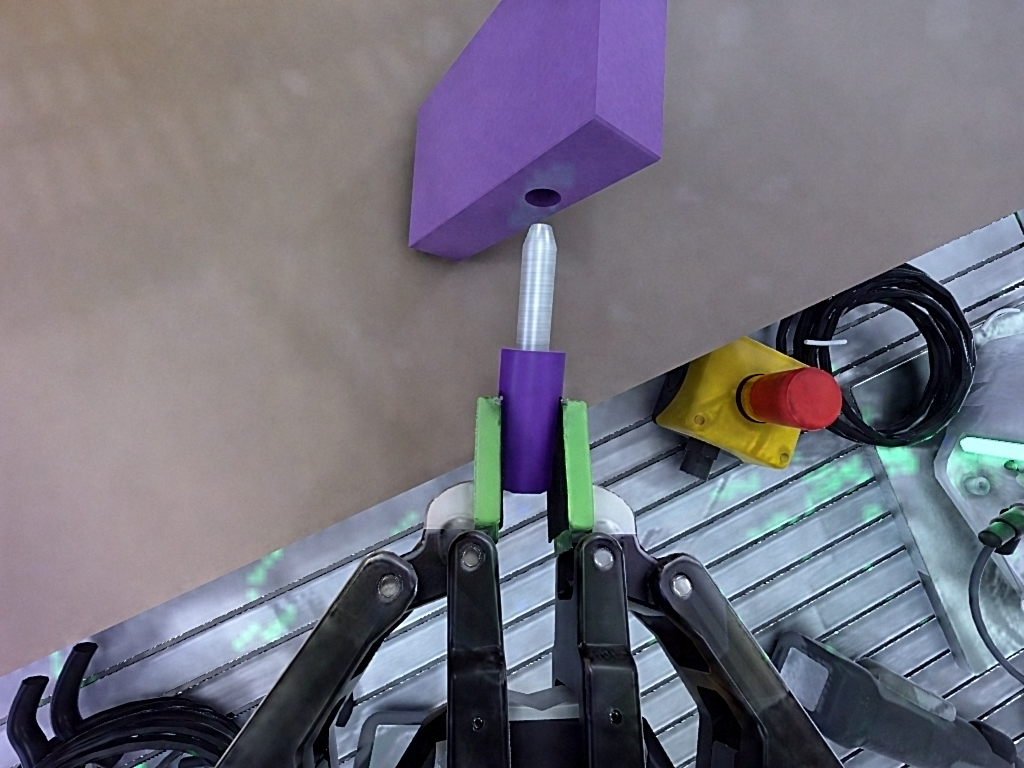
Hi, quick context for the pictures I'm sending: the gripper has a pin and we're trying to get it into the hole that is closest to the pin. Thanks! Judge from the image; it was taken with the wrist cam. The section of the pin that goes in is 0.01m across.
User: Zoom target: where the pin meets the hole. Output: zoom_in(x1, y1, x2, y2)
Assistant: zoom_in(440, 150, 640, 350)
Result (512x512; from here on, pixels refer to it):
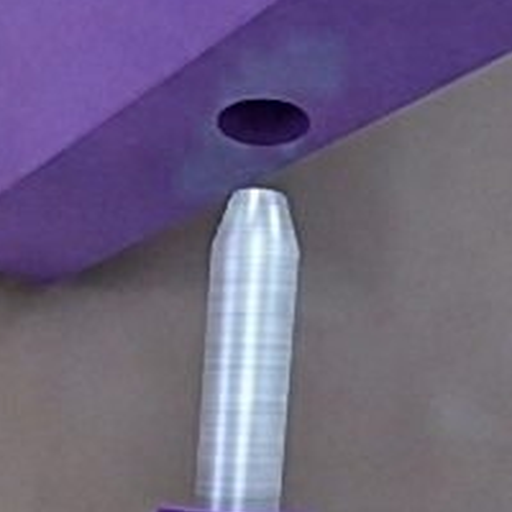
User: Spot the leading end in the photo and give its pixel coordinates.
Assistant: (259, 194)
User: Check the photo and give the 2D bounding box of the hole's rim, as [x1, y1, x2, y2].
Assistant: [216, 98, 310, 146]
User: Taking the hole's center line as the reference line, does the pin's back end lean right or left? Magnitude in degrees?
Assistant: left, 1.1 degrees
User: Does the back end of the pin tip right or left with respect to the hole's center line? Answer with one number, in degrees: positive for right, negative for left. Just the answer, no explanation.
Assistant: -1.1
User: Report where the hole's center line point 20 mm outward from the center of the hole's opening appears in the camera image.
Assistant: (254, 290)
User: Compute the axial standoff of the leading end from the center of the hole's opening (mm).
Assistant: 9.7 mm
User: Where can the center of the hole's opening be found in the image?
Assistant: (263, 123)
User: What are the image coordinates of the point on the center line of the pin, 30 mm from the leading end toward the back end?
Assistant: (240, 458)
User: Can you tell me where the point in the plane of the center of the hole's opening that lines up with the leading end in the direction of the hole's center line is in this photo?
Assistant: (263, 112)
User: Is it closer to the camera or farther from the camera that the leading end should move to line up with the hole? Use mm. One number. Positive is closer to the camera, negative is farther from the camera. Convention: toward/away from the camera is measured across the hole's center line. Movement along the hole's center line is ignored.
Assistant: -2.5
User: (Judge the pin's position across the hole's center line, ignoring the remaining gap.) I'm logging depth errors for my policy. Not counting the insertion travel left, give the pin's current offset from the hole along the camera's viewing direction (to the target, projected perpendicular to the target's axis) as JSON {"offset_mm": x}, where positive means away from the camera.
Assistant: {"offset_mm": -2.5}
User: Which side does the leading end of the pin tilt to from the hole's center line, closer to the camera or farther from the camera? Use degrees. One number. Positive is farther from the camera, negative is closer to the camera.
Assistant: -9.9
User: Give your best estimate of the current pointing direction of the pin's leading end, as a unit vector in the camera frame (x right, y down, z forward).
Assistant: [0.07, -0.99, -0.11]
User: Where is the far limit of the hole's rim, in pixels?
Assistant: (262, 146)
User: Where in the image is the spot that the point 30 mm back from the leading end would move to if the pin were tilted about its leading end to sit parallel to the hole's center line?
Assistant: (245, 454)
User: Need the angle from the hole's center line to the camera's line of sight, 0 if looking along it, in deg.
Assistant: 62.6 degrees
